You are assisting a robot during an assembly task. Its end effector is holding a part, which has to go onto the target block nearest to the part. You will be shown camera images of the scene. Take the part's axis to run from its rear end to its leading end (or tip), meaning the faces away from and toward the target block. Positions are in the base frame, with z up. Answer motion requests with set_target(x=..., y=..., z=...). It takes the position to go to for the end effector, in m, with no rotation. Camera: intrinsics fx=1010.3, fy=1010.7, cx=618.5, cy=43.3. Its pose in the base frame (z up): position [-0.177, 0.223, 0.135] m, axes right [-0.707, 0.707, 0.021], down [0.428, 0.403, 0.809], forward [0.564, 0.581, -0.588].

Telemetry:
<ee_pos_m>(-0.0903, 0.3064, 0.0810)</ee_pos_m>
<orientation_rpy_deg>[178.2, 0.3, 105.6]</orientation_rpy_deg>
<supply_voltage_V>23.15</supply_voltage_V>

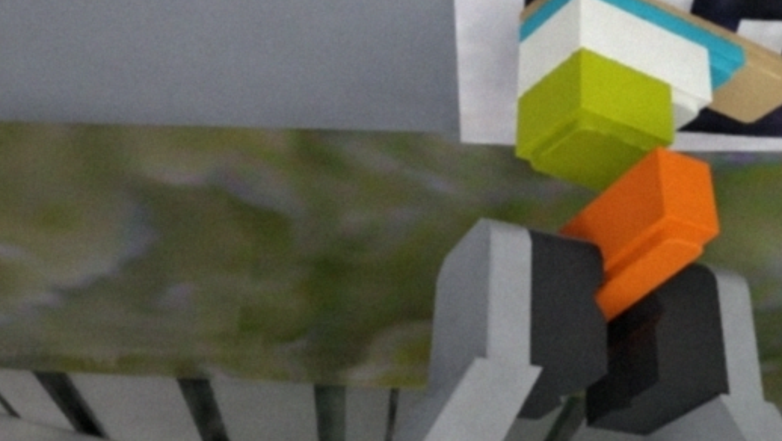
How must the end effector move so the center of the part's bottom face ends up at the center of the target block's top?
set_target(x=-0.0867, y=0.3075, z=0.0710)

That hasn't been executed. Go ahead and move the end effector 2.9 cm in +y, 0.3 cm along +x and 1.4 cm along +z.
set_target(x=-0.0873, y=0.3354, z=0.0950)

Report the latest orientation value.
[178.2, 0.3, 105.6]
